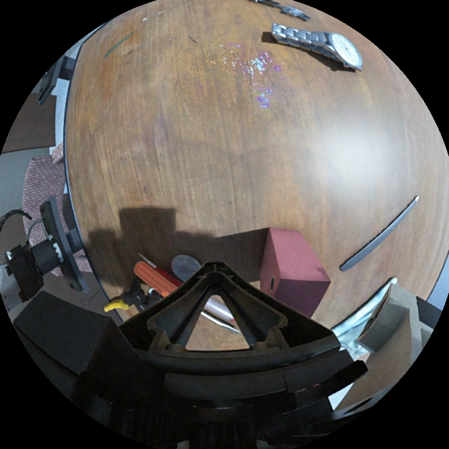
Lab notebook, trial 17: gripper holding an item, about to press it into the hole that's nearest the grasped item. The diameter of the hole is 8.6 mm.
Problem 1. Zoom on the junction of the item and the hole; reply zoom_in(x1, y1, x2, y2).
zoom_in(160, 230, 280, 350)
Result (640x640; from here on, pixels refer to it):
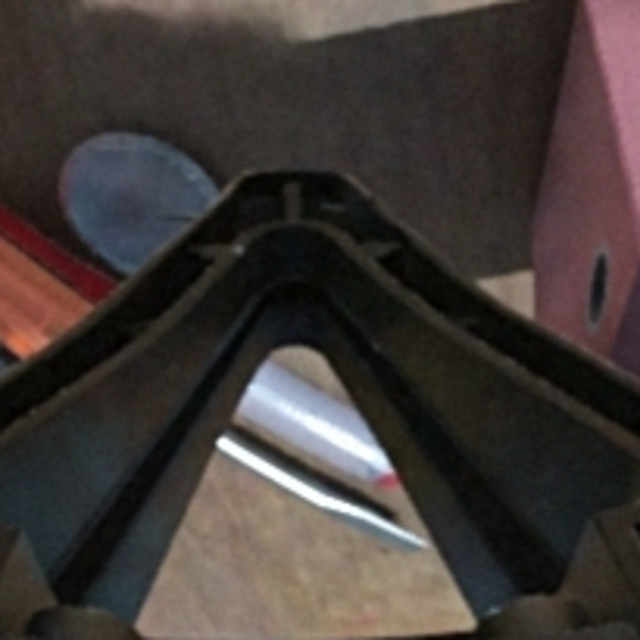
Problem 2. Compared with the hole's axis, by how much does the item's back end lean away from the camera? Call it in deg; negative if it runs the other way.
-0.3
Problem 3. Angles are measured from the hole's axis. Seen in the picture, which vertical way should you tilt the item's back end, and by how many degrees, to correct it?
Up, 4.8°
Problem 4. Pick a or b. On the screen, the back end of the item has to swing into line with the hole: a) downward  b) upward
b
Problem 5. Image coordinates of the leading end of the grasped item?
(355, 233)
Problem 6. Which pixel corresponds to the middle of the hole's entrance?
(598, 288)
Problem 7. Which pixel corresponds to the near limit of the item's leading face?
(353, 232)
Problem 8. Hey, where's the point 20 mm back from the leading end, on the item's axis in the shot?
(185, 217)
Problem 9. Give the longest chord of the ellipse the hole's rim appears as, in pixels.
74 px
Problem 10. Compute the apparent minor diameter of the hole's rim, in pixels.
15 px
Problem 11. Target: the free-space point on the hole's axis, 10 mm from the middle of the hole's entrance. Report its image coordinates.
(511, 279)
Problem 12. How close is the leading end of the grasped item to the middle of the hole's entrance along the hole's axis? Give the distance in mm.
28.2 mm
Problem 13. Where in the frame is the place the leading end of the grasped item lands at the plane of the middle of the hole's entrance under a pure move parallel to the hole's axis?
(600, 264)
